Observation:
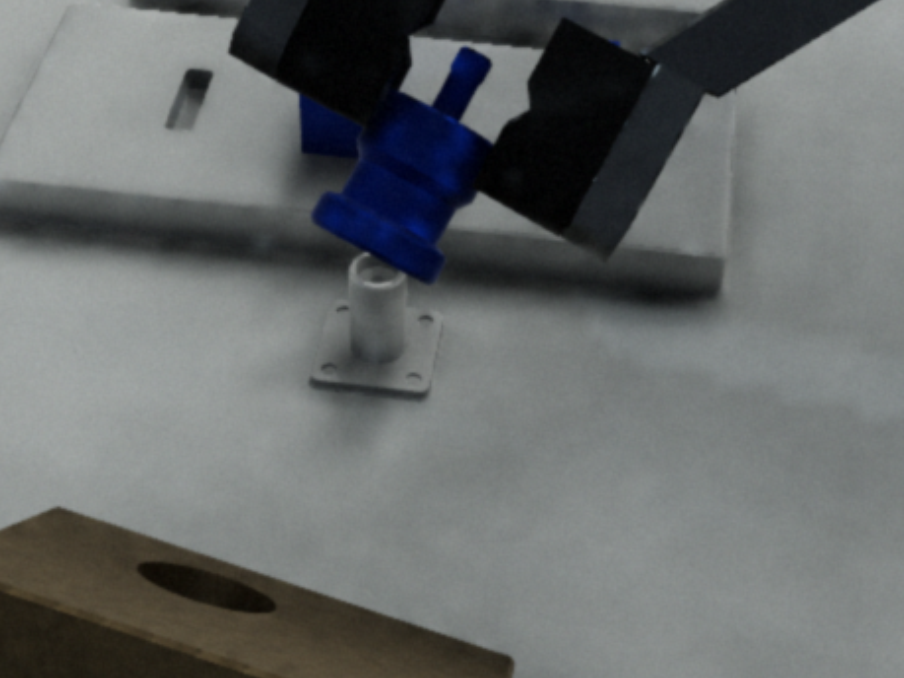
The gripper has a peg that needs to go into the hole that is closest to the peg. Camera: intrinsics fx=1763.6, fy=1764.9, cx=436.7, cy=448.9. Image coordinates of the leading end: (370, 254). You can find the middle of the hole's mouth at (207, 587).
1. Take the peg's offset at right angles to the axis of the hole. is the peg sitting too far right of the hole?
yes
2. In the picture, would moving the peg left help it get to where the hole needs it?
Yes
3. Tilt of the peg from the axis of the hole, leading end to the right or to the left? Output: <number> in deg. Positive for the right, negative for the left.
-11
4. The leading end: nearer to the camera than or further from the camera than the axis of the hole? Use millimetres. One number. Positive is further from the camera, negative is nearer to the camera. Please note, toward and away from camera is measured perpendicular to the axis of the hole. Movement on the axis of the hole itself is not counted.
-0.5
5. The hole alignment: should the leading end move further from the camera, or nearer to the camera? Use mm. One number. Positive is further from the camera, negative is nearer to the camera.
0.5
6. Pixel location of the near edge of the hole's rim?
(201, 602)
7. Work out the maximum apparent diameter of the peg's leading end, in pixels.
142 px
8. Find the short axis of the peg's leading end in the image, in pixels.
2 px
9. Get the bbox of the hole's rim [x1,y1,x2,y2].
[136, 562, 276, 613]
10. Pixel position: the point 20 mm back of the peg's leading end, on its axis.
(469, 68)
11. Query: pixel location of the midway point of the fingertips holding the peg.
(417, 166)
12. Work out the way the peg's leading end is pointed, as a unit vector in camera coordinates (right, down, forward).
[-0.48, 0.87, 0.08]
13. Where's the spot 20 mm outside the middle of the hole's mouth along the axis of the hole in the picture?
(266, 394)
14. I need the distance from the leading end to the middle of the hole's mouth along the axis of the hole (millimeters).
36.0 mm
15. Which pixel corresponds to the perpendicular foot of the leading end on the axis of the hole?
(315, 236)
